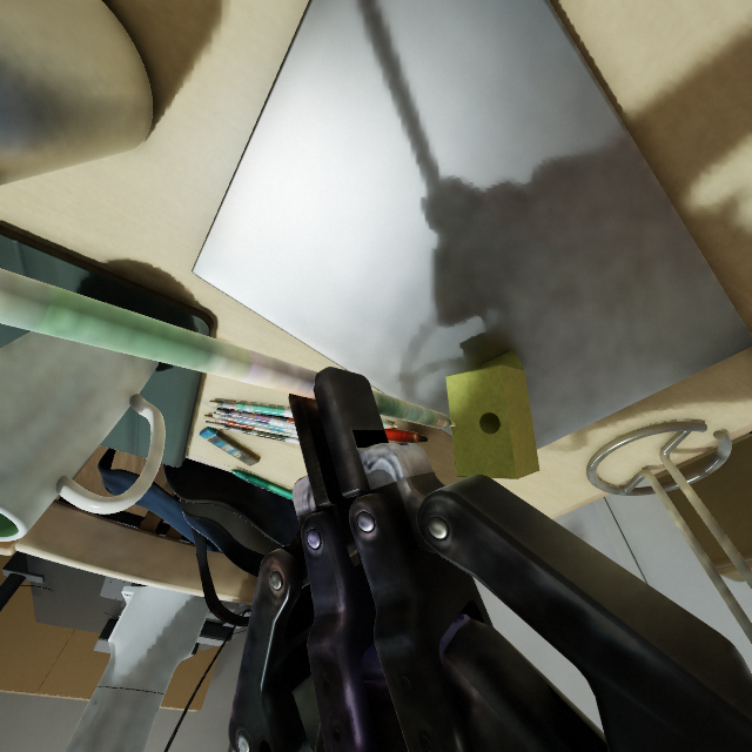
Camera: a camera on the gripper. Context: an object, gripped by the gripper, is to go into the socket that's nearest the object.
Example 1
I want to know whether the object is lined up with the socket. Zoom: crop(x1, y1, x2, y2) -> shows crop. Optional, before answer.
crop(410, 380, 530, 500)
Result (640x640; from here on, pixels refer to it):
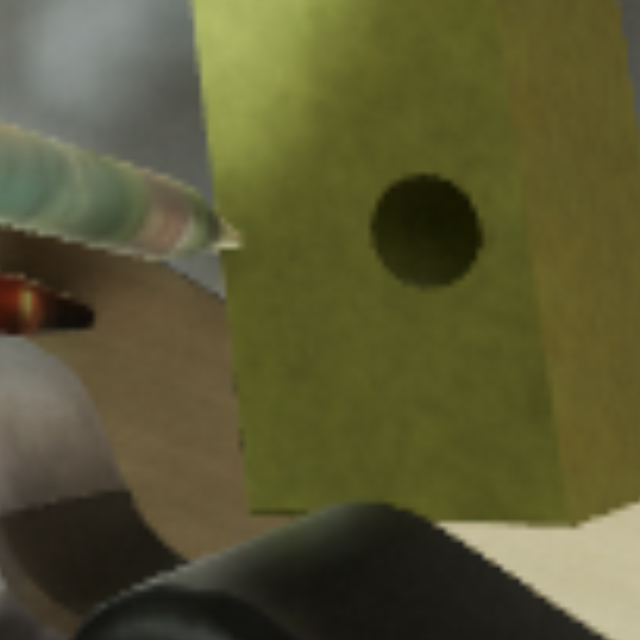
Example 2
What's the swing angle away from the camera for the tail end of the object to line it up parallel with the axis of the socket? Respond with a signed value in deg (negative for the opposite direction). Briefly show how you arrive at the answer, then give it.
If it were straight, the object would be seen about 30° from end-on
It's seen about 24° from end-on
Its tail end leans 30 - 24 = 6° closer to the camera, so its leading end points farther from the camera
Answer: +6
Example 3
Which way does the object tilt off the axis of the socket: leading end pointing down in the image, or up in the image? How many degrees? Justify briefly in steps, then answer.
Leading end at [237, 239]
30 mm back along its center line: [103, 201]
If it were straight, that would be at [72, 247]
The difference has a component of 44.0 px up in the image
At about 10.73 px/mm, that's 44.0 / 10.73 = 4.1 mm
Its tail end leans asin(4.1 / 30) = 8° that way, so its leading end points down in the image
Answer: 8° down
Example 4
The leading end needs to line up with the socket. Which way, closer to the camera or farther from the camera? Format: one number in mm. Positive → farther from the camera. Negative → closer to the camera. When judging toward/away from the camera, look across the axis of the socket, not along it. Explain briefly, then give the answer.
Leading end at [237, 239], socket at [424, 231]
Gap along the axis ≈ 34.2 mm
Pushed straight in, it lands at [383, 232]
Its miss has a component of 41.6 px farther from the camera
Scale that way ≈ 7.98 px/mm
Offset = 41.6 / 7.98 = 5.2 mm
Answer: -5.2
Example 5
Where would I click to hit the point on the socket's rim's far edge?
[370, 234]
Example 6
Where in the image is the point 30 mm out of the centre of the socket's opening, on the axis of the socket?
[301, 237]
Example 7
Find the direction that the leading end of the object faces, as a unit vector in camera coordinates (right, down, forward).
[0.60, 0.23, 0.77]
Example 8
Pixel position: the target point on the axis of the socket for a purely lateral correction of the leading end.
[281, 238]
